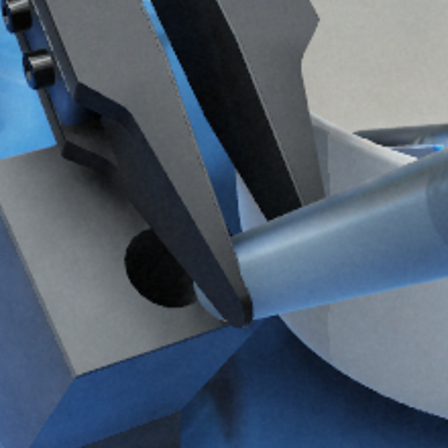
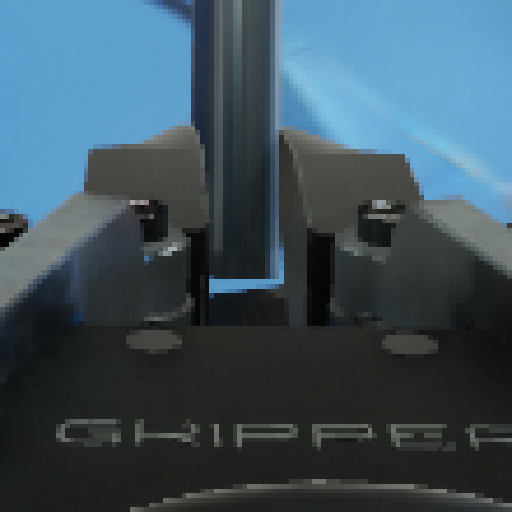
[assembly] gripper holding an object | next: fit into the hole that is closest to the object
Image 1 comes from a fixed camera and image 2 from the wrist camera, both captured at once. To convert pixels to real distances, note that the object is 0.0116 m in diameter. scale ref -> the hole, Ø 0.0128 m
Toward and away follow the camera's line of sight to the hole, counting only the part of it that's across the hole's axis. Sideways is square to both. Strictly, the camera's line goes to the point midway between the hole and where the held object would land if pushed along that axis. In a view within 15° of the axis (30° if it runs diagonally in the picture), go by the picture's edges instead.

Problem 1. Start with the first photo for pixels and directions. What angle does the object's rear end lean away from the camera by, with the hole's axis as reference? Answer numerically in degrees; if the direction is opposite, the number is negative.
-17

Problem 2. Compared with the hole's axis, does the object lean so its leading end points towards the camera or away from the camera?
away

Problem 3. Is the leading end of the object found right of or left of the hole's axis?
right

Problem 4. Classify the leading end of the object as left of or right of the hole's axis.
right
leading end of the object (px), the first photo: (233, 281)
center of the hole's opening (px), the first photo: (167, 266)
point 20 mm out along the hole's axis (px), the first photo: (214, 199)
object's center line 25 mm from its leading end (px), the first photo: (302, 259)
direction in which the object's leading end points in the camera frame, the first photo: [-0.15, 0.20, 0.97]
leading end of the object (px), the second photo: (233, 276)
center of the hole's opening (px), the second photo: (293, 315)
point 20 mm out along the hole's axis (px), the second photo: (275, 160)
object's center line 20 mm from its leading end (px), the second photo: (235, 118)
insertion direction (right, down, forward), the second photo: [0.12, 0.97, 0.20]
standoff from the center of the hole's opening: 3.7 mm
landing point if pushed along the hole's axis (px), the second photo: (237, 304)
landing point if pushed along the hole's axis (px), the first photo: (224, 291)

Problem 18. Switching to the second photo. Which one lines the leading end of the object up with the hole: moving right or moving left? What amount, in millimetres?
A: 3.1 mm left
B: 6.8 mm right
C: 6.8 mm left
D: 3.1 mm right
B

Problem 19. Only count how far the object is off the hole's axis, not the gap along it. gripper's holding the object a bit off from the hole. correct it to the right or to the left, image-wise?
to the right
